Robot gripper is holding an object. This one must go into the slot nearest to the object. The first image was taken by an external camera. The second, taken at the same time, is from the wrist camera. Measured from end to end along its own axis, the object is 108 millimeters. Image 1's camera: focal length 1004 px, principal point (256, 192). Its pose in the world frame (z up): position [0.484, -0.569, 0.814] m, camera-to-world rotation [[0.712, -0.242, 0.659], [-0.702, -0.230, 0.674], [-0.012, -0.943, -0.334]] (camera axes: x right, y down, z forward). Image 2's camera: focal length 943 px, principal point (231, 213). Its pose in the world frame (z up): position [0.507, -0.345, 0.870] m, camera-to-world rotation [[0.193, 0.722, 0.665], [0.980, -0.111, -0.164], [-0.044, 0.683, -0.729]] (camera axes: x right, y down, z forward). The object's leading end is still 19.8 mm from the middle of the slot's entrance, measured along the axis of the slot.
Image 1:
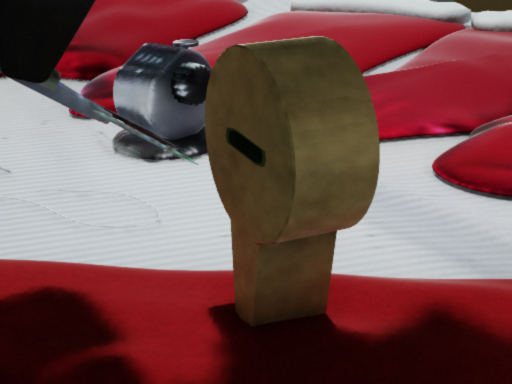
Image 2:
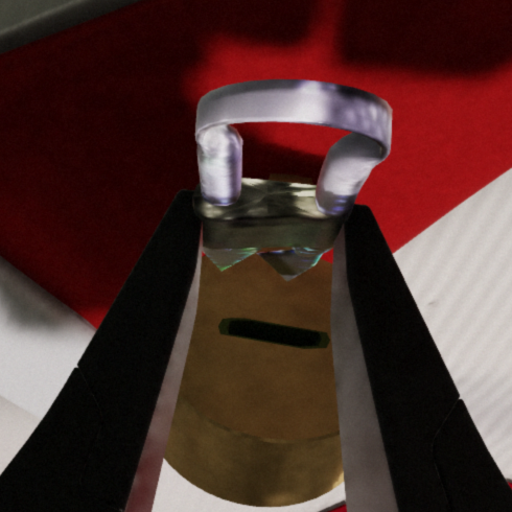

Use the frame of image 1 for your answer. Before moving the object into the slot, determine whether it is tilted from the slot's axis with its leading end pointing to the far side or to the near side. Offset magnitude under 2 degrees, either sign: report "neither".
far side
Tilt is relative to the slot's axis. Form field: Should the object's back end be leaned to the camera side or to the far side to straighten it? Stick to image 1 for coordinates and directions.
The back end should be leaned 16° to the far side.
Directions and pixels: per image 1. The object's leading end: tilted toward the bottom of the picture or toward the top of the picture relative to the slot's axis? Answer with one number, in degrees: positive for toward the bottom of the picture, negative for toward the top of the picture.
30
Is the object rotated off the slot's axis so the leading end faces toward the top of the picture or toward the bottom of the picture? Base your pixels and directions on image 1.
down
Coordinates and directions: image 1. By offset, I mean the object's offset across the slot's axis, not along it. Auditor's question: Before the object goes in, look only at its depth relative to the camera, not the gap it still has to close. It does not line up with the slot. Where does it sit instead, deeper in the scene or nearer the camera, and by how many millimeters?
Nearer the camera, 7.3 mm
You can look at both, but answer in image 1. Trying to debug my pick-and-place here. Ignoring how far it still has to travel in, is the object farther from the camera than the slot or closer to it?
Closer
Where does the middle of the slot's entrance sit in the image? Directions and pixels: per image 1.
(245, 146)
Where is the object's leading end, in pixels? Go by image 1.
(190, 157)
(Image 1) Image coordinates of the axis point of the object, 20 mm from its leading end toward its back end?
(130, 126)
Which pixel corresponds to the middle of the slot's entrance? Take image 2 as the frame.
(274, 333)
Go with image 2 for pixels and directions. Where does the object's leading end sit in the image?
(254, 276)
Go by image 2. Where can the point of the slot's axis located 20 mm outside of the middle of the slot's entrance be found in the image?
(288, 273)
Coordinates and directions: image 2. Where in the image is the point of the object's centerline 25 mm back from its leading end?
(259, 254)
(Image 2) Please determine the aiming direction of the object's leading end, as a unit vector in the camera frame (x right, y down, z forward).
[-0.02, 0.23, 0.97]
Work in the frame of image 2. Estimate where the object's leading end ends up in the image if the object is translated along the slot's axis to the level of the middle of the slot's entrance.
(242, 335)
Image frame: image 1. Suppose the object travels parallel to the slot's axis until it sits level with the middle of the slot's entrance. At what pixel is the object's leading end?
(256, 146)
